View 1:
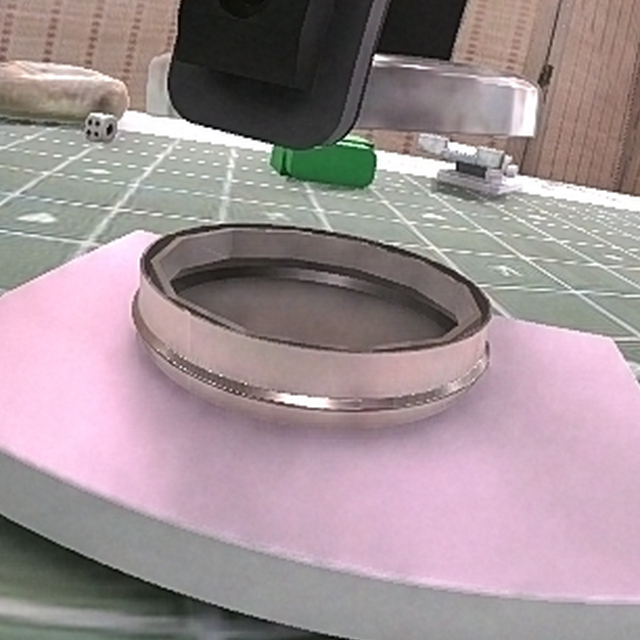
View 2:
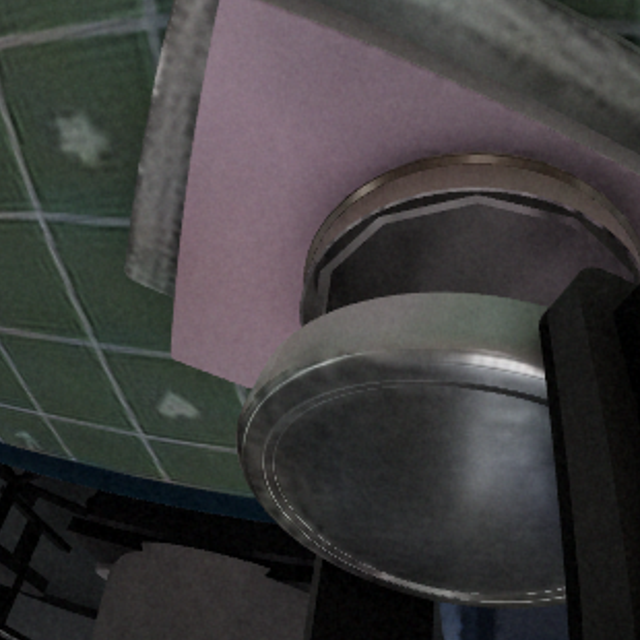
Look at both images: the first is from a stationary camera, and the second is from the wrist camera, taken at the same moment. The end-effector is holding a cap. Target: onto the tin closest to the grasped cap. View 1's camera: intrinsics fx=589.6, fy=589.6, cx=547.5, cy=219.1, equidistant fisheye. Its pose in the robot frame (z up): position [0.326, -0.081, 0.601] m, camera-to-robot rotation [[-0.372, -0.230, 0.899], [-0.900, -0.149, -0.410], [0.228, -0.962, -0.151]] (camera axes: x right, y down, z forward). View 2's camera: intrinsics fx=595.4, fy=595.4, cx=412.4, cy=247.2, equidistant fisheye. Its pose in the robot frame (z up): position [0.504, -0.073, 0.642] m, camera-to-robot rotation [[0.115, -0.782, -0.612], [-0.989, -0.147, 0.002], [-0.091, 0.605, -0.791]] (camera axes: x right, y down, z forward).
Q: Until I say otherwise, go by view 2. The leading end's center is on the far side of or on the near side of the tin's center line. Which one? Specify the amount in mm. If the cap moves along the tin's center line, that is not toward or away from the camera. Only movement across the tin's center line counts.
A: near side, 0.6 mm

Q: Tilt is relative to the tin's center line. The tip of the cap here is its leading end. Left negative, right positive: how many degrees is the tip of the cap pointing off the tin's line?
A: 6.6°
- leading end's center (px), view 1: [341, 120]
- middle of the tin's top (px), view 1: [318, 272]
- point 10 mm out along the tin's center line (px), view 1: [326, 218]
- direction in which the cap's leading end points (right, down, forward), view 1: [-0.10, 0.98, 0.17]
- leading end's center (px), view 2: [470, 468]
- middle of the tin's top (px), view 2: [475, 340]
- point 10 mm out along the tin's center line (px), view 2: [474, 383]
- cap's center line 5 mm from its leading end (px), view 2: [465, 496]
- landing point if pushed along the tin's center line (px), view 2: [474, 338]
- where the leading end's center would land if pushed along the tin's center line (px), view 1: [316, 271]
